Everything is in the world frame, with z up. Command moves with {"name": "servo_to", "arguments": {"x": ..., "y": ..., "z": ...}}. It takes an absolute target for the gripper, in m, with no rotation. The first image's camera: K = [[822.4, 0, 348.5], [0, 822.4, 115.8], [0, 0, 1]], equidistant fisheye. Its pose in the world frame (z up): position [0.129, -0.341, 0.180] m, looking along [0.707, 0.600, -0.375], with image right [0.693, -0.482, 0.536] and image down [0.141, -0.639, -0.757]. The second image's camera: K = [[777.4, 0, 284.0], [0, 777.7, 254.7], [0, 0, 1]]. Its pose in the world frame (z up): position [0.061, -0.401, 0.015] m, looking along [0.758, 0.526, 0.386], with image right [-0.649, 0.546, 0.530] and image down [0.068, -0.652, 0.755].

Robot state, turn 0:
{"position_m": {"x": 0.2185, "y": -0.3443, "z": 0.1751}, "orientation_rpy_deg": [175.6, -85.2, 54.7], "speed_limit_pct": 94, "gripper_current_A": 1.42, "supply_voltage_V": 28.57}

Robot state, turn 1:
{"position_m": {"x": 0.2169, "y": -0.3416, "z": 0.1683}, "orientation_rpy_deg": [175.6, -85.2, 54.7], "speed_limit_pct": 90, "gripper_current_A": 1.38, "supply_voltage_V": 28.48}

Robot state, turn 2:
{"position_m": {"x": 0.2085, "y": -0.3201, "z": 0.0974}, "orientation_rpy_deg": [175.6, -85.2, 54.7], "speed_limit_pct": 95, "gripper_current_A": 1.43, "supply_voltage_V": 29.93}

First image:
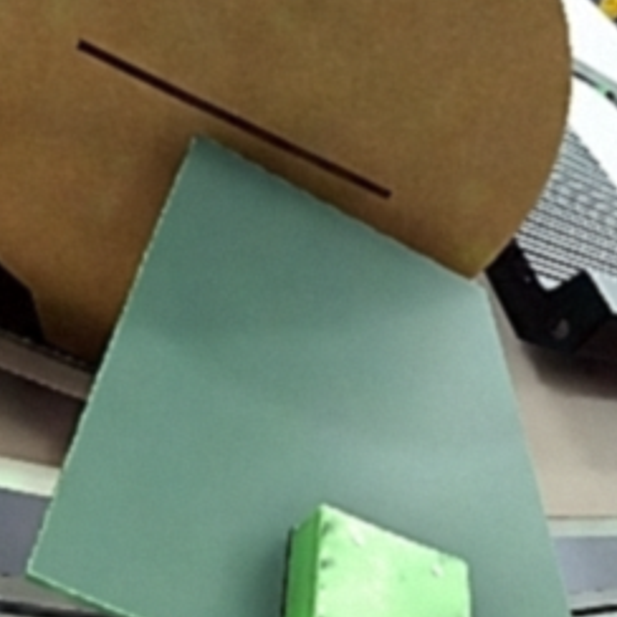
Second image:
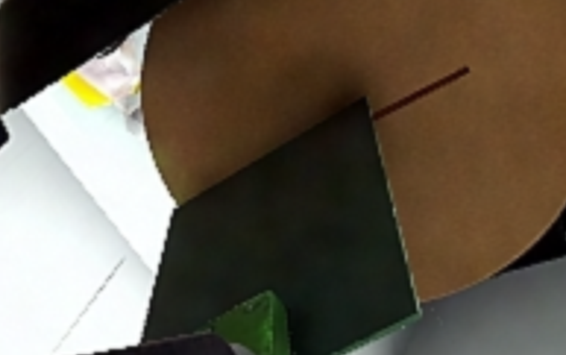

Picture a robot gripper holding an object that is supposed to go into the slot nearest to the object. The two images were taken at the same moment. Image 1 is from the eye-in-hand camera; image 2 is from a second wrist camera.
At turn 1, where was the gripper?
{"x": 0.2169, "y": -0.3416, "z": 0.1683}

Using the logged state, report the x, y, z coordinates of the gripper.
{"x": 0.2085, "y": -0.3201, "z": 0.0974}
